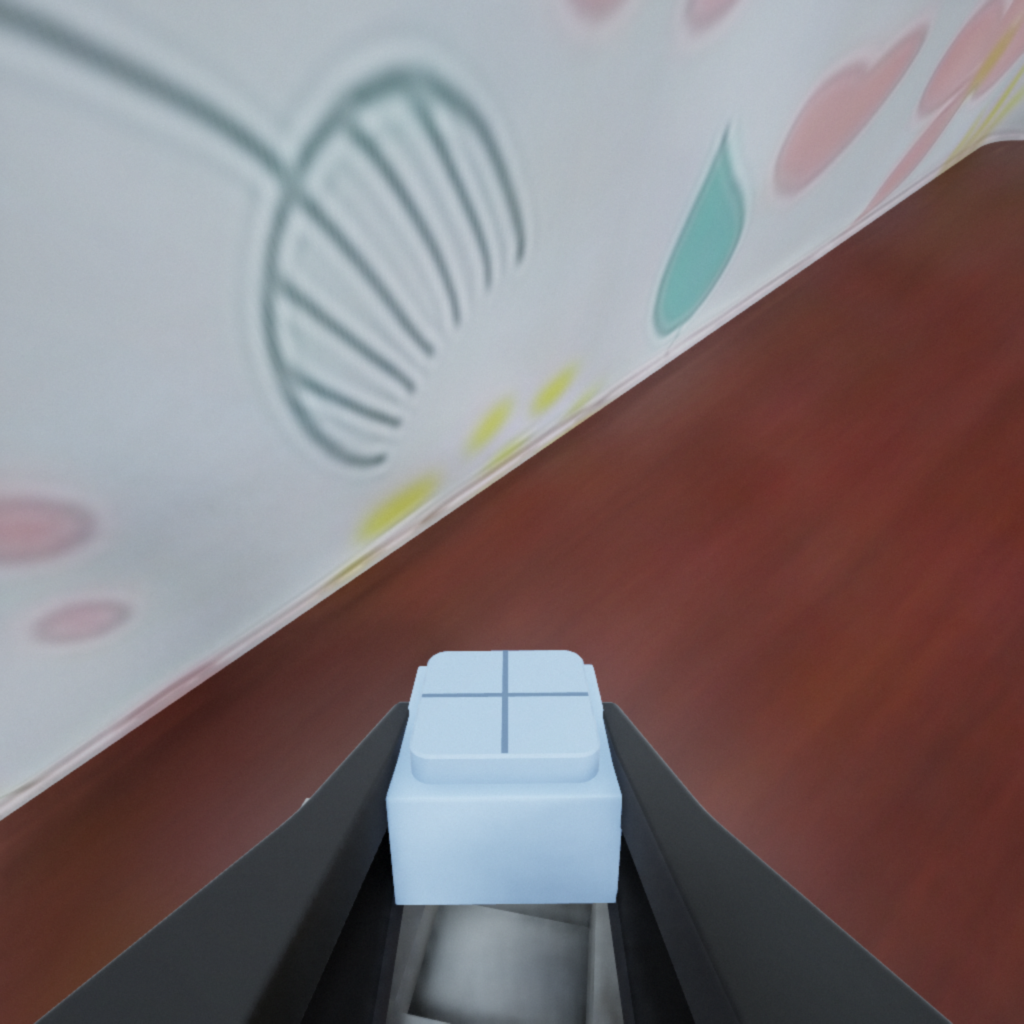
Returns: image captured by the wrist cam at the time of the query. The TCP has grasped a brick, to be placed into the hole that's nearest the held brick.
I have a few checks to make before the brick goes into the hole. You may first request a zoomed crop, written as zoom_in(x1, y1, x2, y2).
zoom_in(160, 454, 730, 1024)
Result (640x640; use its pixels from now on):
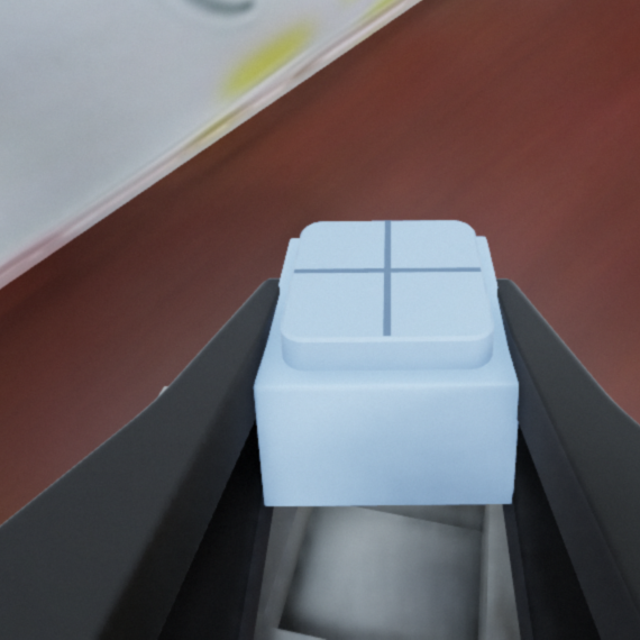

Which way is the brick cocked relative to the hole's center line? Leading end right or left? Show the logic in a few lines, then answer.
Leading end at [389, 407]
20 mm back along its center line: [387, 294]
If it were straight, that would be at [398, 293]
The difference has a component of 10.8 px left
At about 7.16 px/mm, that's 10.8 / 7.16 = 1.5 mm
Its tail end leans asin(1.5 / 20) = 4° that way, so its leading end points right
Answer: right

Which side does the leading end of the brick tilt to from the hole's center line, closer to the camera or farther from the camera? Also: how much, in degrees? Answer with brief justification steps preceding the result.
If it were straight, the brick would be seen about 45° from end-on
It's seen about 44° from end-on
Its tail end leans 45 - 44 = 1° closer to the camera, so its leading end points farther from the camera
Answer: farther, 1 deg

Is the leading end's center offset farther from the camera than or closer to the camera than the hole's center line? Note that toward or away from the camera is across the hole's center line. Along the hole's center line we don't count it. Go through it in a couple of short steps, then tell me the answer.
Leading end at [389, 407], hole at [388, 540]
Gap along the axis ≈ 29.7 mm
Pushed straight in, it lands at [376, 551]
Its miss has a component of 12.5 px closer to the camera
Scale that way ≈ 5.99 px/mm
Offset = 12.5 / 5.99 = 2.1 mm
Answer: closer

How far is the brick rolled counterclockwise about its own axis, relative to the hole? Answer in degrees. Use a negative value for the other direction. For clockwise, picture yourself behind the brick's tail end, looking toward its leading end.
9

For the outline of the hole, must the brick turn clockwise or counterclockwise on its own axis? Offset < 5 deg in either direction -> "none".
clockwise

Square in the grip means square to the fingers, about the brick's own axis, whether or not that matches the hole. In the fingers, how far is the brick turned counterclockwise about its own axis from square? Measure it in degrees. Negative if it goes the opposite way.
1

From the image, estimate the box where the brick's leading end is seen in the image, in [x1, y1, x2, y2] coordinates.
[263, 332, 513, 507]

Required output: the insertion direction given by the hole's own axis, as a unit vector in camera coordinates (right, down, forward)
[-0.07, 0.95, 0.31]

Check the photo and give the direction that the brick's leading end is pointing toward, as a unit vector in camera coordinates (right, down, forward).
[0.01, 0.95, 0.32]

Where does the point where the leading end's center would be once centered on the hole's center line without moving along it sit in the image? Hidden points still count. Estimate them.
[402, 397]

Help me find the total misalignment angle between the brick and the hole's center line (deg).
4 deg
